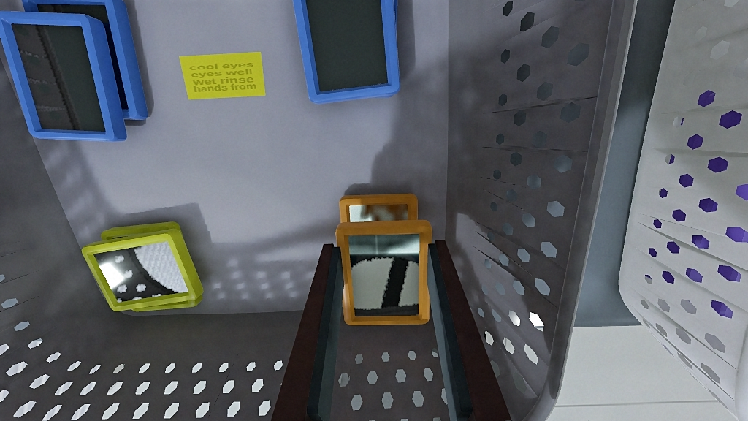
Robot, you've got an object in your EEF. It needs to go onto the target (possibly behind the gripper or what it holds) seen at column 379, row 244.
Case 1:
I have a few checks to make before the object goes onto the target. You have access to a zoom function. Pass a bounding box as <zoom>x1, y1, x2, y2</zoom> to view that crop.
<zoom>300, 140, 500, 340</zoom>
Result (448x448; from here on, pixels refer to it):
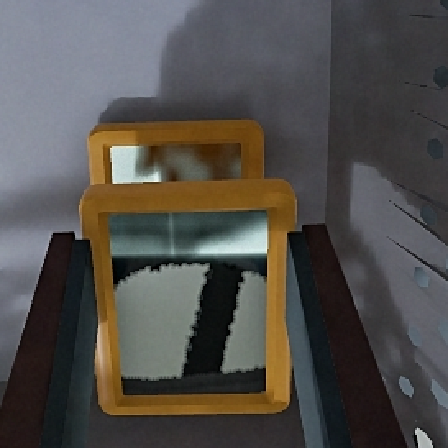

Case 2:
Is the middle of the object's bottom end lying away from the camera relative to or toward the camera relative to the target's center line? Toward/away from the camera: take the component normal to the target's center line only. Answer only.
away

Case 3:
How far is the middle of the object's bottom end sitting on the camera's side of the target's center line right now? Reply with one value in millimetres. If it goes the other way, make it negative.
-5

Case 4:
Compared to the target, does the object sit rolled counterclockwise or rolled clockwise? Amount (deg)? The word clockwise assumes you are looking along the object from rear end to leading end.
0°

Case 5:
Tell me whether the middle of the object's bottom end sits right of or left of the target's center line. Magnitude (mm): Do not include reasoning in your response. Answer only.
right, 2 mm

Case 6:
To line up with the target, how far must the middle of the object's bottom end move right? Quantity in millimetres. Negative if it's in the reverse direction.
-2

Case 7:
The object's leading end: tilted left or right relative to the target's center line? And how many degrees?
right, 1°

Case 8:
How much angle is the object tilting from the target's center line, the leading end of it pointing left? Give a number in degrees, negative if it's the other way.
-1

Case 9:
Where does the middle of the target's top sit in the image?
(178, 232)

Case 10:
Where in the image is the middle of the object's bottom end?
(190, 293)

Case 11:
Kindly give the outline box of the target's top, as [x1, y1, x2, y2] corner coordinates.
[85, 124, 265, 330]

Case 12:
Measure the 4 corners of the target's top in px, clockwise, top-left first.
(85, 130), (265, 124), (263, 326), (100, 330)

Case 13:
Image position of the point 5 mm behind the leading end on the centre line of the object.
(190, 307)

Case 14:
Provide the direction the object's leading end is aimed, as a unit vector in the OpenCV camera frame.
[0.03, -0.34, 0.94]

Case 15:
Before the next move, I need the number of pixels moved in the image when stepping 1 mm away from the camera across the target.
3.8

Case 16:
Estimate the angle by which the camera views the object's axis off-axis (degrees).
33°

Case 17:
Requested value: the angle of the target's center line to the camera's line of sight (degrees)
23°

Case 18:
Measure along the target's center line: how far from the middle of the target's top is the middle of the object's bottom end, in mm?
21 mm

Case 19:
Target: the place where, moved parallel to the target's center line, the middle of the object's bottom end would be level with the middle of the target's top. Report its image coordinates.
(188, 251)

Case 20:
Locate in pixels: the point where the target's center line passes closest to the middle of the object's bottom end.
(179, 272)

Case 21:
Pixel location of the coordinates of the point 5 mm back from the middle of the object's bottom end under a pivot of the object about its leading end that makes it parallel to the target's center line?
(191, 305)

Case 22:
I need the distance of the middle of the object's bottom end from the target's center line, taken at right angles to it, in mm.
6 mm
